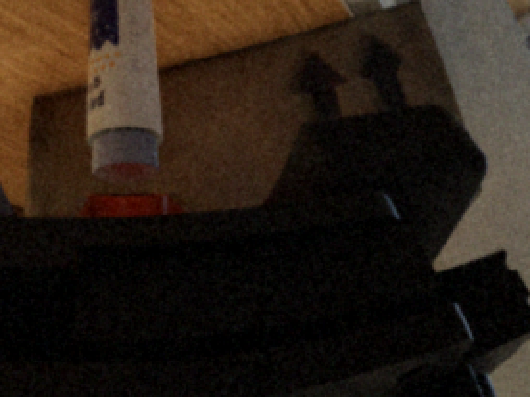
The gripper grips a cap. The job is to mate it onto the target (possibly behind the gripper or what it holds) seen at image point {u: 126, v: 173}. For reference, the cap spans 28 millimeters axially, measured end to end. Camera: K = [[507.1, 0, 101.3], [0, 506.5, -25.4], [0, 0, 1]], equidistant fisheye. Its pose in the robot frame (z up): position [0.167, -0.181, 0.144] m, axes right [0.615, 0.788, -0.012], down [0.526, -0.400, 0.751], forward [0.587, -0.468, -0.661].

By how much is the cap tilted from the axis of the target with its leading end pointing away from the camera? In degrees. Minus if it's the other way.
-18
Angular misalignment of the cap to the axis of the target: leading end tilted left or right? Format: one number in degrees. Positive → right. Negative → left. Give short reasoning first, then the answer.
Leading end at (128, 194)
10 mm back along its center line: (128, 224)
If it were straight, that would be at (128, 223)
The difference has a component of 0.0 px right
At about 3.16 px/mm, that's 0.0 / 3.16 = 0.0 mm
Its rear end leans asin(0.0 / 10) = 0° that way
So: 0
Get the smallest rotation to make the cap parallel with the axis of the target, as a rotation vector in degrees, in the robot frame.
[-11, -15, 0]
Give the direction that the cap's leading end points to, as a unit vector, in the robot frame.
[-0.26, 0.18, -0.95]
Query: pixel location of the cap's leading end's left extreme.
(86, 194)
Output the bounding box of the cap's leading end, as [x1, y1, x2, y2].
[86, 193, 169, 196]
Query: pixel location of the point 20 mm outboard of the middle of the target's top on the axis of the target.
(126, 231)
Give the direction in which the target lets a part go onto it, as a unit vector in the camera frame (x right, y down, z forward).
[0.01, -0.75, 0.66]
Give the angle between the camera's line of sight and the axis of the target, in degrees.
71
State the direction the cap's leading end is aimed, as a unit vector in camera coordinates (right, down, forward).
[0.00, -0.92, 0.39]
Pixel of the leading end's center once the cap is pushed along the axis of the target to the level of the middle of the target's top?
(127, 173)
